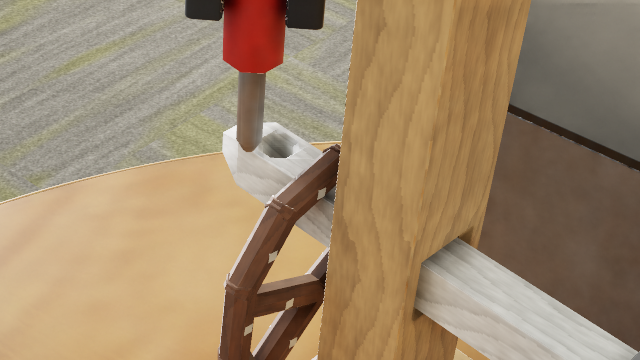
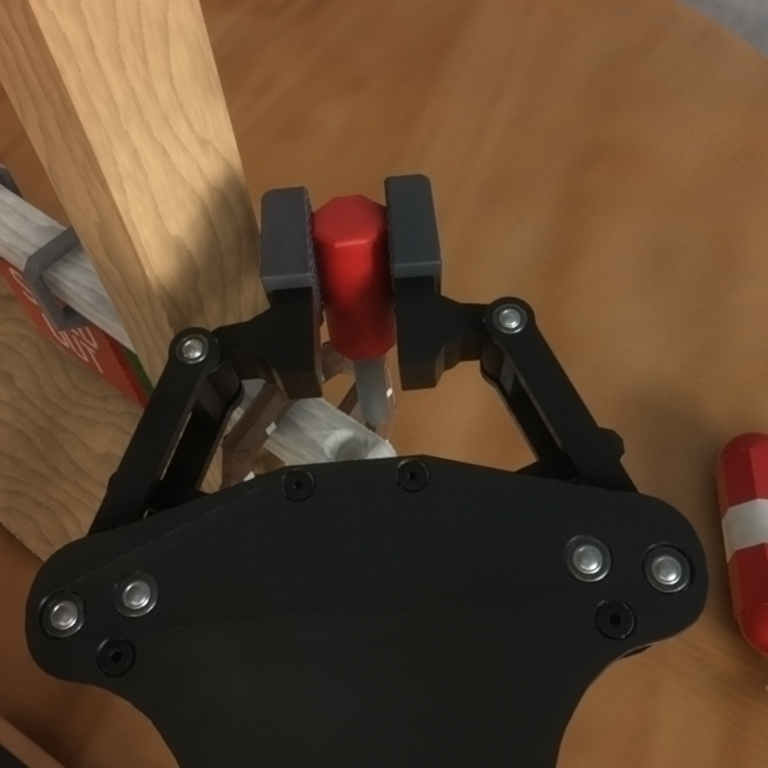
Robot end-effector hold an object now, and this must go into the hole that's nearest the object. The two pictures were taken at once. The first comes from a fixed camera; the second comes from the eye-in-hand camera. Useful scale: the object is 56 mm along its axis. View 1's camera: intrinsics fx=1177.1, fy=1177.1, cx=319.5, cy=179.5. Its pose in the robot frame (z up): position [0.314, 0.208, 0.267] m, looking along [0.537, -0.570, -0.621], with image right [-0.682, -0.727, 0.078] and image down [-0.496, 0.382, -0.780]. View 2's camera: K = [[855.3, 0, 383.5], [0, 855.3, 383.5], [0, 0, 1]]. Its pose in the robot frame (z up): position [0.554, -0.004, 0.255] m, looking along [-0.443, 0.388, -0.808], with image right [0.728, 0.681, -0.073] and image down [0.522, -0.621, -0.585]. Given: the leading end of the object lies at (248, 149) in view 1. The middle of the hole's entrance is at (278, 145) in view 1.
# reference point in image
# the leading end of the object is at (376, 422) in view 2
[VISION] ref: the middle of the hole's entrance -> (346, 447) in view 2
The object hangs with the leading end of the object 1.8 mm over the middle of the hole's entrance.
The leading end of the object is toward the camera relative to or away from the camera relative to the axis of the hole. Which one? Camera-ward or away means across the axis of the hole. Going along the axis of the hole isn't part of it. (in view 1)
Toward

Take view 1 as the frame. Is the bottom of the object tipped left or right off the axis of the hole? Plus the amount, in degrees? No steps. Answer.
0°

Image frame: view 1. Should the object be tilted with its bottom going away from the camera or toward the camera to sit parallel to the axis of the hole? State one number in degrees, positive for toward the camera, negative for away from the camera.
+4

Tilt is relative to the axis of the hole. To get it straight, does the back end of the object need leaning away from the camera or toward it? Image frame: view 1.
Away from the camera

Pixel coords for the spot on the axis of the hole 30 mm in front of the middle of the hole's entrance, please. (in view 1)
(286, 37)

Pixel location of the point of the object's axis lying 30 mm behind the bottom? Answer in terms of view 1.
(253, 44)

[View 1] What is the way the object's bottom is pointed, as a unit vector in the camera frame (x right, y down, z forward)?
[-0.08, 0.73, 0.68]

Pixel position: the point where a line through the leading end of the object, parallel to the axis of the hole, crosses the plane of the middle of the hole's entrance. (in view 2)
(377, 426)

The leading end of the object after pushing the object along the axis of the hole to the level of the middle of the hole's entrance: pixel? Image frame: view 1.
(248, 155)

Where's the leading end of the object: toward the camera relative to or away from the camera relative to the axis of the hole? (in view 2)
Away

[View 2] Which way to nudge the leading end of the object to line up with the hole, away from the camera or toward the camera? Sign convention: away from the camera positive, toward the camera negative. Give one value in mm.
-3.8
